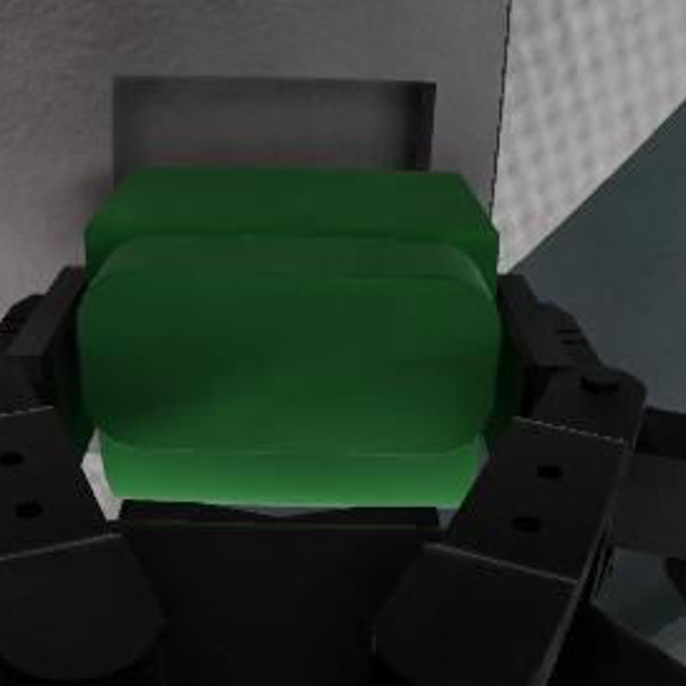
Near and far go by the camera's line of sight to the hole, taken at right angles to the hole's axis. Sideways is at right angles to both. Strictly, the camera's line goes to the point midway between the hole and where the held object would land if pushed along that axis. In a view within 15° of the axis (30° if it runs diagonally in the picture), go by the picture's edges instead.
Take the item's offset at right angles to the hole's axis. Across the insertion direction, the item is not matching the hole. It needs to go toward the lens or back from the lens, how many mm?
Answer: Toward the lens, 14 mm.
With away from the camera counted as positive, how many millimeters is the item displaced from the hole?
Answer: 14 mm
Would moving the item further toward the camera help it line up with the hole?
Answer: Yes
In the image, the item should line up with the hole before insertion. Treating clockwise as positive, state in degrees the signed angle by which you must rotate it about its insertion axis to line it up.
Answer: +2.2°
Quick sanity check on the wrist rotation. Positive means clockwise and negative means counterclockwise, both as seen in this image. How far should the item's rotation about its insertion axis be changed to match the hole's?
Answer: 2.2°
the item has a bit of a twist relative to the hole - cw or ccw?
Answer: ccw
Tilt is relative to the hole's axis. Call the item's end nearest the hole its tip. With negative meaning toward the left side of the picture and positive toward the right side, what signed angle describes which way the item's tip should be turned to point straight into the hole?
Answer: -9.5°
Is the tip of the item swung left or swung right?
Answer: It's swung right.
